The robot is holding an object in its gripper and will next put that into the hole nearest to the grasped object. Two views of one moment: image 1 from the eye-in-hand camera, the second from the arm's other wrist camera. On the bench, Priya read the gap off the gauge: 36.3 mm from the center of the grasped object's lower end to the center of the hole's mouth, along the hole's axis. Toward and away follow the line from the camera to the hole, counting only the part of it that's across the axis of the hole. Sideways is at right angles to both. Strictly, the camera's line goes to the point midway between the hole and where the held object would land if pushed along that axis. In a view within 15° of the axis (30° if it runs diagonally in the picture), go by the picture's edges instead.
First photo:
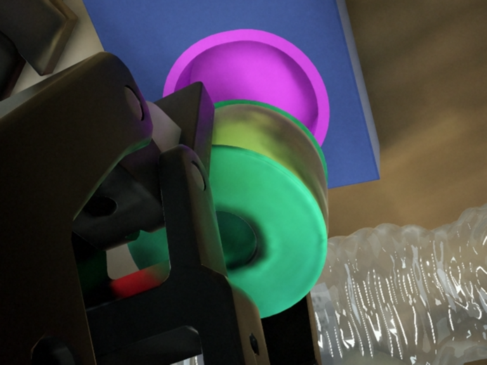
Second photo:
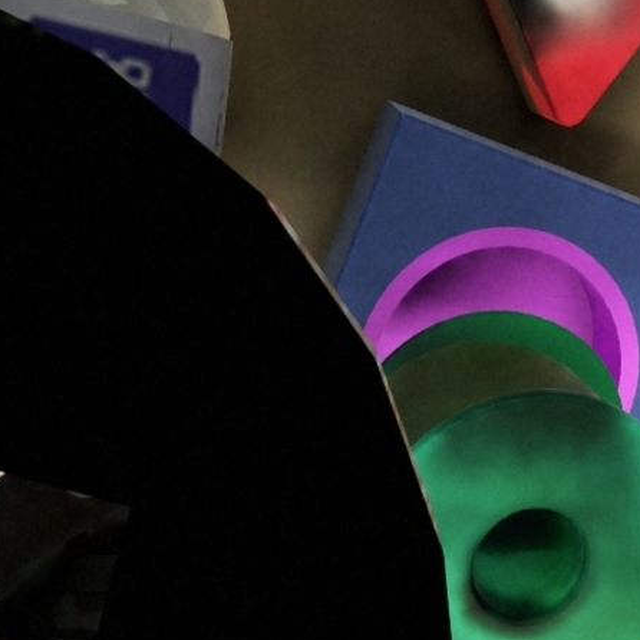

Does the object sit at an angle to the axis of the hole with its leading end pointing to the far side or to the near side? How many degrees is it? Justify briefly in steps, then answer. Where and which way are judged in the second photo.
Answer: If it were straight, the object would be seen about 23° from end-on
It's seen about 27° from end-on
Its back end leans 27 - 23 = 4° to the far side, so its leading end points to the near side
=> near side, 4°
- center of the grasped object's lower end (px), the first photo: (242, 177)
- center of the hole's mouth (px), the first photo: (243, 112)
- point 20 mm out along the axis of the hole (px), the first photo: (231, 135)
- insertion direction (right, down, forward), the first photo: [0.20, -0.49, 0.85]
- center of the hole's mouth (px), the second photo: (497, 375)
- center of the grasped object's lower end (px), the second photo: (484, 452)
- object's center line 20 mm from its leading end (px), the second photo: (509, 508)
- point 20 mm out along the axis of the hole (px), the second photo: (517, 408)
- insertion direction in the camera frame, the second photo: [-0.14, -0.20, 0.97]
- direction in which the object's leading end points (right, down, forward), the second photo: [-0.16, -0.27, 0.95]
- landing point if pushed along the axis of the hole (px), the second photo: (453, 386)
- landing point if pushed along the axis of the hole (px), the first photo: (263, 127)
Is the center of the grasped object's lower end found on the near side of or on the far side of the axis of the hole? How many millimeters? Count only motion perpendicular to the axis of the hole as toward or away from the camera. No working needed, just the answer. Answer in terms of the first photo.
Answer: far side, 2.3 mm
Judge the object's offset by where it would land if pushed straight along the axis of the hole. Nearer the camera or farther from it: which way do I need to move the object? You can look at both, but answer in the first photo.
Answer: Nearer the camera.
